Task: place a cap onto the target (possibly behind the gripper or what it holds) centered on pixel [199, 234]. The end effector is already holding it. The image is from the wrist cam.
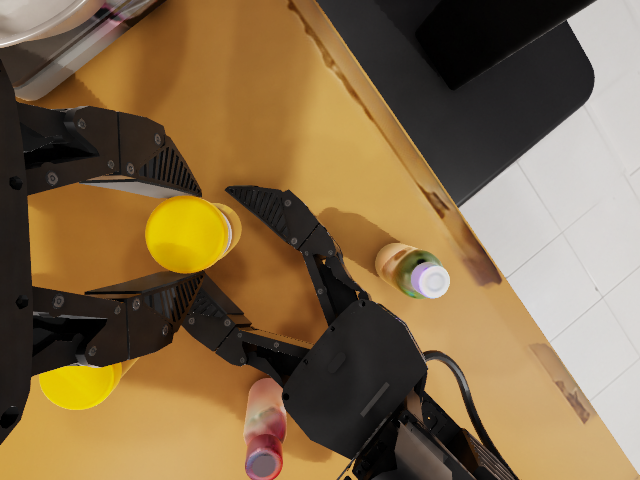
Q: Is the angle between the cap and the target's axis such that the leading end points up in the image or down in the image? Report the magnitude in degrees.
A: down, 4.7 deg
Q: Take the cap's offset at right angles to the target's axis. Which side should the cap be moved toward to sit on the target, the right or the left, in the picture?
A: right
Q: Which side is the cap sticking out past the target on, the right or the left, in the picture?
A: left
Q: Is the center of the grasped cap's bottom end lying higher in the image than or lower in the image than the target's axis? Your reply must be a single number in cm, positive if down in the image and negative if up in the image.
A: -0.2
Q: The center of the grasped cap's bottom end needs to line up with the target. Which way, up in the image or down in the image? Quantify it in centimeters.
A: down, 0.2 cm
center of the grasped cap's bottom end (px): (191, 234)
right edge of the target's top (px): (230, 234)
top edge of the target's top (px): (198, 204)
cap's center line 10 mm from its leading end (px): (185, 234)
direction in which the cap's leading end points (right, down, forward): [-0.06, -0.02, 1.00]
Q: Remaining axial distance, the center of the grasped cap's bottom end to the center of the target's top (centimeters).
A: Hard to tell when looking along the axis: about 0.4 to 2.8 cm. A look from the side would help.
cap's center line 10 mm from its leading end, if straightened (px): (187, 235)
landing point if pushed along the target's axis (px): (196, 232)
